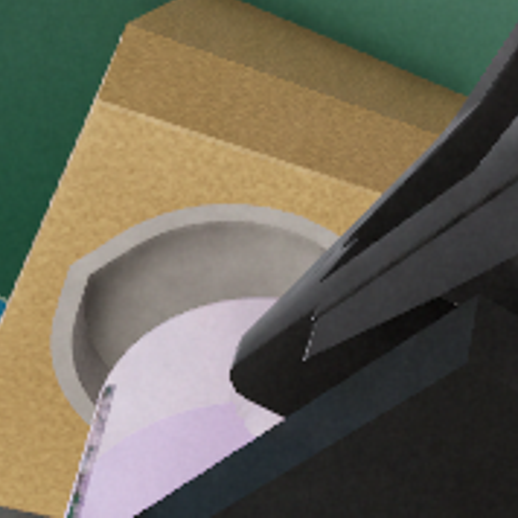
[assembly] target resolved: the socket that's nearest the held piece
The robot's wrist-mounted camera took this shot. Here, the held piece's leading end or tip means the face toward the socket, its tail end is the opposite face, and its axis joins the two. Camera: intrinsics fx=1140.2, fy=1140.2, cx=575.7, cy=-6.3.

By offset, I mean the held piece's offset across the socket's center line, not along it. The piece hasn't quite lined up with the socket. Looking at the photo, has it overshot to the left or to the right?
It has overshot to the right.
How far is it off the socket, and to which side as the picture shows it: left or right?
8 mm to the right
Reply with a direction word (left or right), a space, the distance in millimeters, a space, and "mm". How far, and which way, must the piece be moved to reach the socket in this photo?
left 8 mm
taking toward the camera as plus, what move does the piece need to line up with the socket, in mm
-10 mm
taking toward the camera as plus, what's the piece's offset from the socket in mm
+10 mm
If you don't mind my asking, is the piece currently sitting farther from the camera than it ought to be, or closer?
closer
